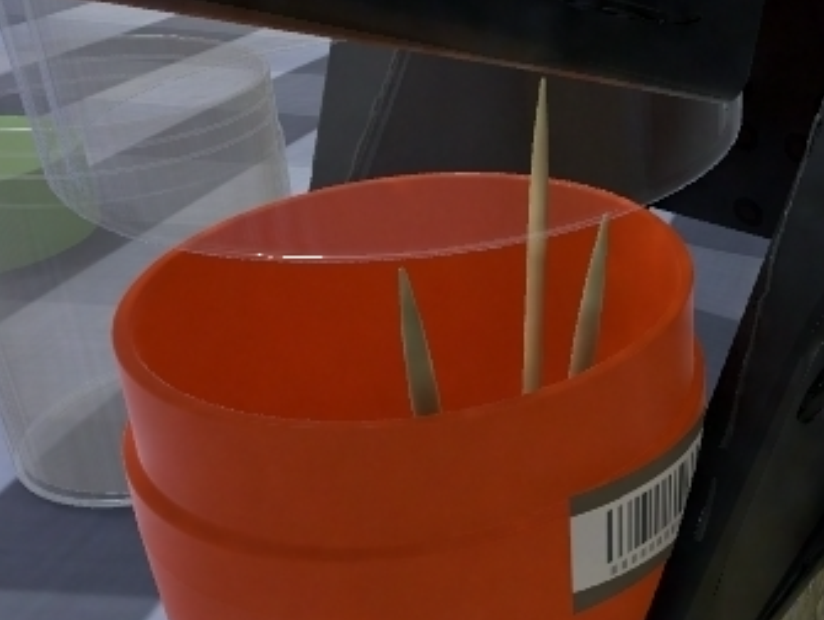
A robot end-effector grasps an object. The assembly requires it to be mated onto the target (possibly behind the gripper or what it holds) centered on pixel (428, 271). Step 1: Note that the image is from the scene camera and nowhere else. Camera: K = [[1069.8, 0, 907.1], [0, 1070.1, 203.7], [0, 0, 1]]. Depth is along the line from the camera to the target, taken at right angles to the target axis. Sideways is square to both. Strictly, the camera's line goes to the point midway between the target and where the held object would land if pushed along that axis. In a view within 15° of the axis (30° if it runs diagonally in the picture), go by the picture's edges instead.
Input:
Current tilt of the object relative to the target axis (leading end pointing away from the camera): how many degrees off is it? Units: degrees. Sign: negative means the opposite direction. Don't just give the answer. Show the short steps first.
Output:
If it were straight, the object would be seen about 70° from end-on
It's seen about 70° from end-on
Its upper end leans 70 - 70 = 0°
So: 0
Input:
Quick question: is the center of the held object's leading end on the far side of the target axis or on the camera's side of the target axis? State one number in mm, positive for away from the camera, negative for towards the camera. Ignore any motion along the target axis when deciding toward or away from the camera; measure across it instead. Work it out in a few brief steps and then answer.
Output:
Leading end at (431, 119), target at (428, 271)
Gap along the axis ≈ 14.7 mm
Pushed straight on, it lands at (448, 284)
Its miss has a component of 15.2 px towards the camera
Scale that way ≈ 5.46 px/mm
Offset = 15.2 / 5.46 = 2.8 mm
So: -2.8
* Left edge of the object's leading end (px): (54, 148)
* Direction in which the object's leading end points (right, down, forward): [-0.07, 0.90, 0.42]
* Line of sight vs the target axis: 63 deg
